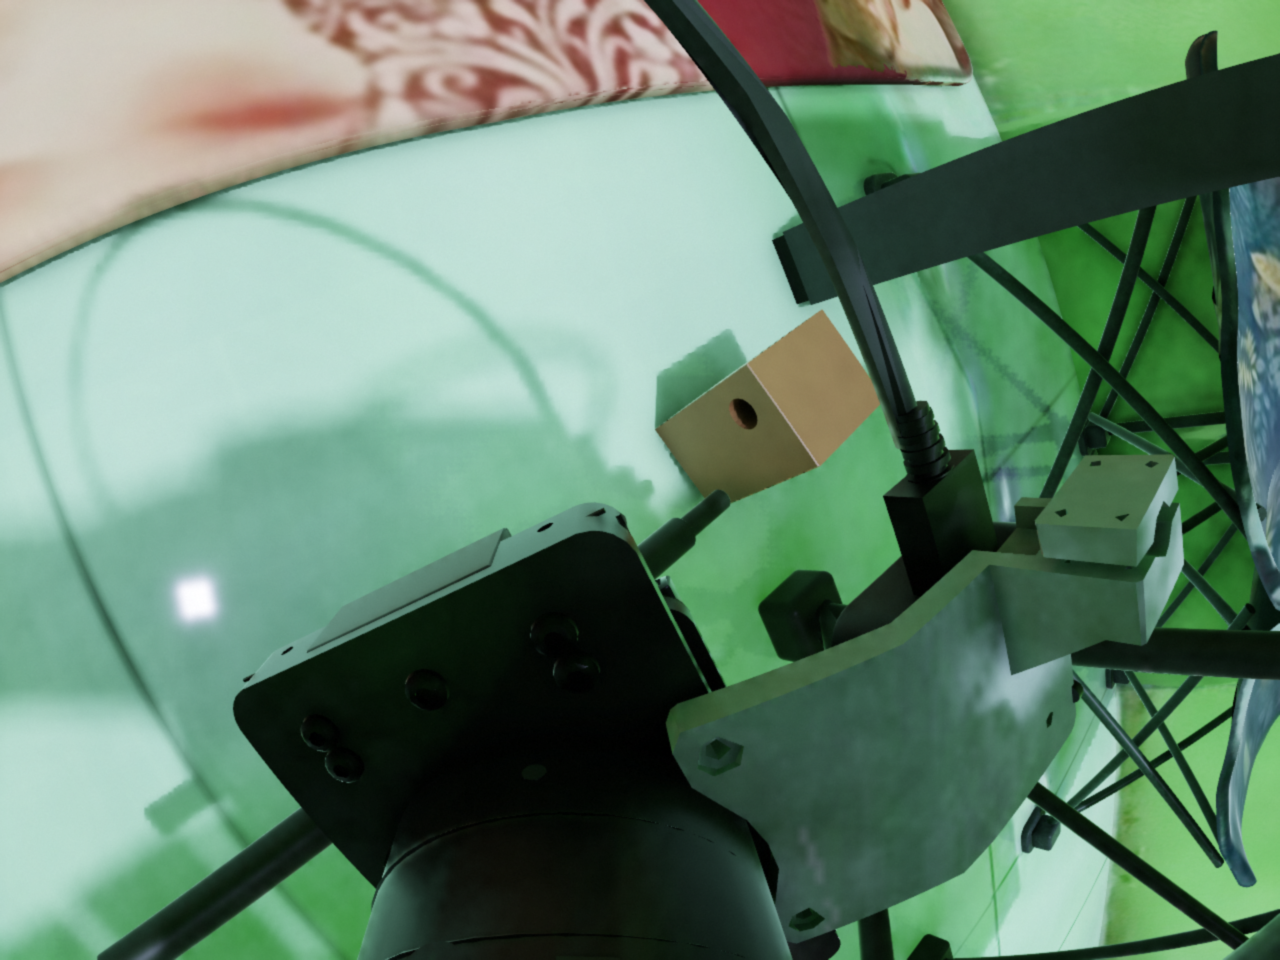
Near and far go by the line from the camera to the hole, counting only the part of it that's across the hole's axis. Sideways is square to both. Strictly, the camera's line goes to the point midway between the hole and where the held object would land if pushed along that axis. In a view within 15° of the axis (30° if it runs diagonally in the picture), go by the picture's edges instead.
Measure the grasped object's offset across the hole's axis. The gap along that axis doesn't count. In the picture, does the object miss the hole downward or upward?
It misses downward in the picture.
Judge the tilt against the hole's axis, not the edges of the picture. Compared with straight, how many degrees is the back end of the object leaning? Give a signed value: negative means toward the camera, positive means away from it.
-6°
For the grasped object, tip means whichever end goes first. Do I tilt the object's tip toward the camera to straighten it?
Yes.
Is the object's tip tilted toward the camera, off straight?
No.
